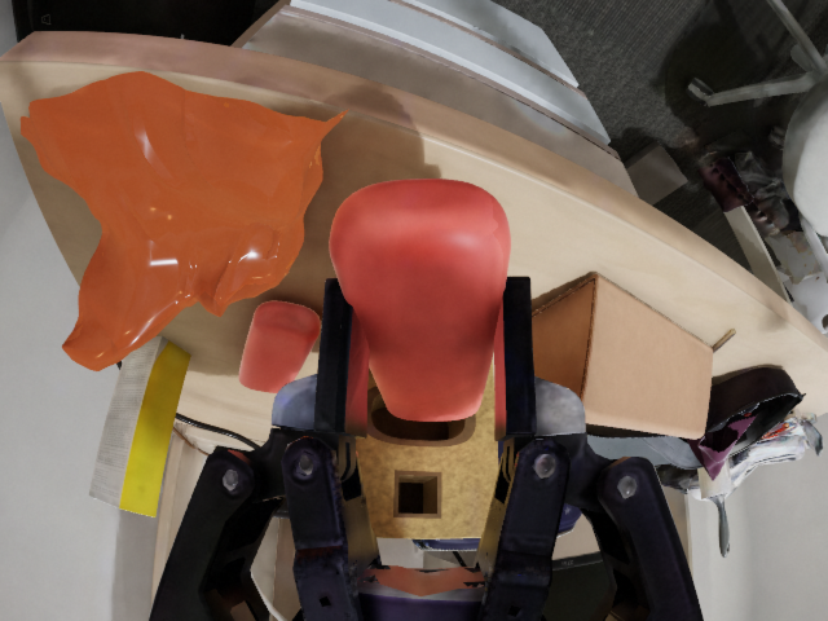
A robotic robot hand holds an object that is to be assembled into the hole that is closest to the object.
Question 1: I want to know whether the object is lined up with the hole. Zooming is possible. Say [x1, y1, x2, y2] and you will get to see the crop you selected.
[290, 110, 690, 510]
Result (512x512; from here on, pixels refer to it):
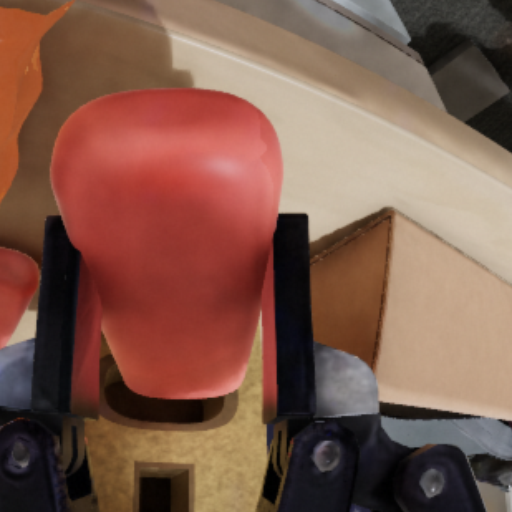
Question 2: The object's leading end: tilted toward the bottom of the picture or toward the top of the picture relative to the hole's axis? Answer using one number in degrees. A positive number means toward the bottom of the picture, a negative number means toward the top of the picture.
1
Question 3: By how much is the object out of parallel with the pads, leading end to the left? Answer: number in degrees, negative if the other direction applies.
1
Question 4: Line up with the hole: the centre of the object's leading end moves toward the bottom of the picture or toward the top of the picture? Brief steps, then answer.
Leading end at (183, 367), hole at (165, 390)
Gap along the axis ≈ 6.6 mm
Pushed straight in, it lands at (179, 373)
Its miss has a component of 18.1 px toward the top of the picture
Scale that way ≈ 2.78 px/mm
Offset = 18.1 / 2.78 = 6.5 mm
Final answer: down
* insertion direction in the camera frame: [-0.19, 0.50, 0.84]
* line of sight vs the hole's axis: 20°
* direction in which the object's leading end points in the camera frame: [0.07, 0.52, 0.85]
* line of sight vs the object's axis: 19°
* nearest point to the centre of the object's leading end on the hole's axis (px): (170, 385)
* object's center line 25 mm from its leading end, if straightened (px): (203, 340)
